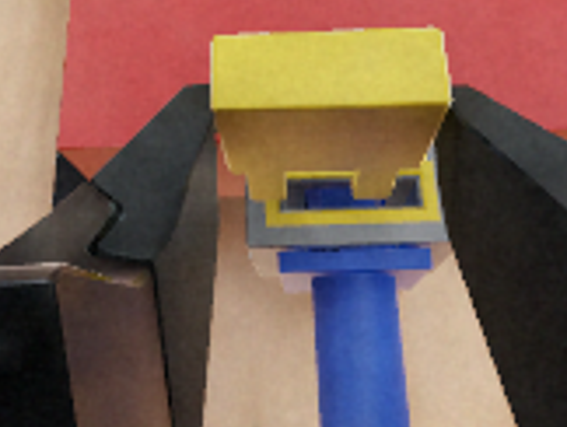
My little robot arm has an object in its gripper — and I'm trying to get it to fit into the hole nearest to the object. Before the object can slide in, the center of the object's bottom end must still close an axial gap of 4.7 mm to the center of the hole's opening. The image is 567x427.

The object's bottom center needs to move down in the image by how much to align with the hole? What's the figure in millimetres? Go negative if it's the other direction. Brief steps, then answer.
Bottom at [318, 194], hole at [349, 193]
Gap along the axis ≈ 4.7 mm
Pushed straight in, it lands at [318, 200]
Its miss has a component of 6.5 px down in the image
Scale that way ≈ 5.04 px/mm
Offset = 6.5 / 5.04 = 1.3 mm
=> -1.3

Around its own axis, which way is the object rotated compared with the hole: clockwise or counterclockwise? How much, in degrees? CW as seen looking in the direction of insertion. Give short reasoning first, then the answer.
Across its bottom, its midline runs from [256, 196] to [382, 193]
Matched to the hole, that would run from [256, 196] to [382, 192]
So it's rolled about 0°
=> 0°

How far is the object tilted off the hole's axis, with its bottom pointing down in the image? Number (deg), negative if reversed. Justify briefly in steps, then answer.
Bottom at [318, 194]
50 mm back along its center line: [325, 99]
If it were straight, that would be at [321, 111]
The difference has a component of 12.5 px up in the image
At about 6.91 px/mm, that's 12.5 / 6.91 = 1.8 mm
Its top leans asin(1.8 / 50) = 2° that way, so its bottom points down in the image
=> 2

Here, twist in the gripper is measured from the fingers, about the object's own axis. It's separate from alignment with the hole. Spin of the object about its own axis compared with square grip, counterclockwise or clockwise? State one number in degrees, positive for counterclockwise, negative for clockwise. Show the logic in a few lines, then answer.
Across its bottom, its midline runs from [256, 196] to [382, 193]
Square in the fingers, that would run from [256, 197] to [382, 192]
So it's rolled about 1° clockwise
=> -1
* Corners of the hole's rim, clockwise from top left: [278, 179], [420, 174], [424, 207], [279, 212]
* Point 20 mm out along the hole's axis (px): [354, 167]
